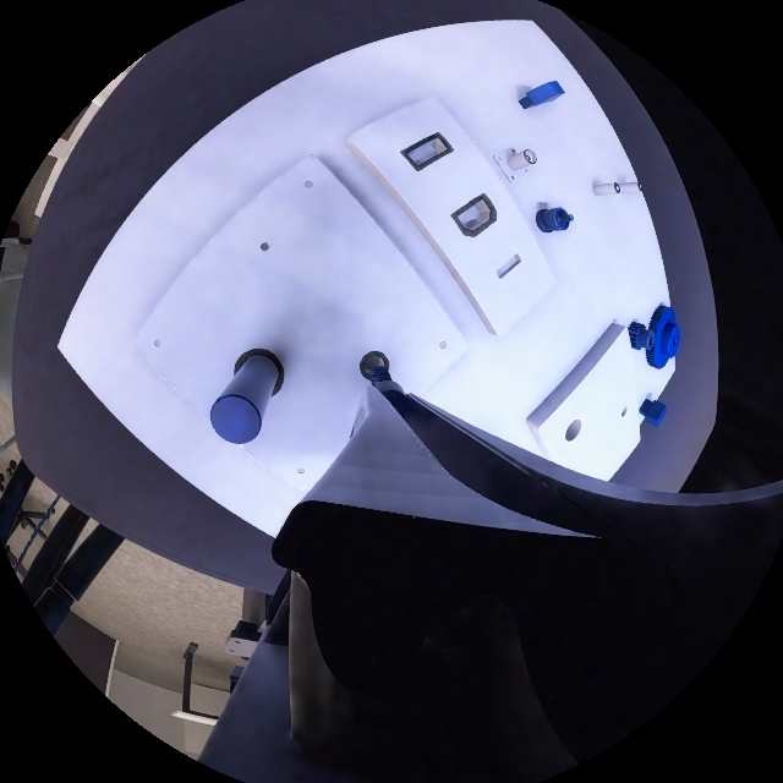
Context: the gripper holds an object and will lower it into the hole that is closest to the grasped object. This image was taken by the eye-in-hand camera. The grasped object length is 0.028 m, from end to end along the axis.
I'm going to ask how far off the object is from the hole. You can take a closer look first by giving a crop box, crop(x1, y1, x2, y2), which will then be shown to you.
crop(310, 320, 440, 450)
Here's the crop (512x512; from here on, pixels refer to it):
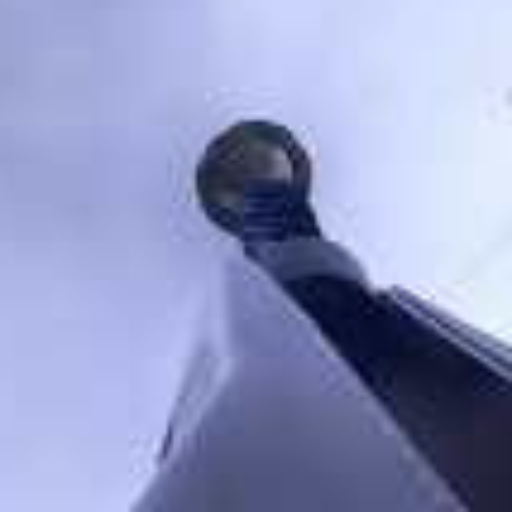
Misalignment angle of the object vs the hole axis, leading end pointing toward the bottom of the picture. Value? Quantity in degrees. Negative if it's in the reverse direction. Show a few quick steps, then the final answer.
Leading end at (273, 213)
20 mm back along its center line: (301, 299)
If it were straight, that would be at (322, 282)
The difference has a component of 15.4 px toward the bottom of the picture
At about 10.5 px/mm, that's 15.4 / 10.5 = 1.5 mm
Its tail end leans asin(1.5 / 20) = 4° that way, so its leading end points toward the top of the picture
Final answer: -4
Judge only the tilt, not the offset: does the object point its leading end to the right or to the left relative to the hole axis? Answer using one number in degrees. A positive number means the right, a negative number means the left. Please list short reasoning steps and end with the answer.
Leading end at (273, 213)
20 mm back along its center line: (301, 299)
If it were straight, that would be at (322, 282)
The difference has a component of 20.9 px to the left
At about 10.94 px/mm, that's 20.9 / 10.94 = 1.9 mm
Its tail end leans asin(1.9 / 20) = 5° that way, so its leading end points to the right
Final answer: 5
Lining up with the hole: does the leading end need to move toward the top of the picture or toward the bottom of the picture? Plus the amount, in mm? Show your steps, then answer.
Leading end at (273, 213), hole at (254, 180)
Gap along the axis ≈ 6.2 mm
Pushed straight in, it lands at (261, 196)
Its miss has a component of 16.4 px toward the bottom of the picture
Scale that way ≈ 8.79 px/mm
Offset = 16.4 / 8.79 = 1.9 mm
Final answer: Up, 1.9 mm
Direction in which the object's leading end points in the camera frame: [-0.16, -0.43, 0.89]
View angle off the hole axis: 20 degrees
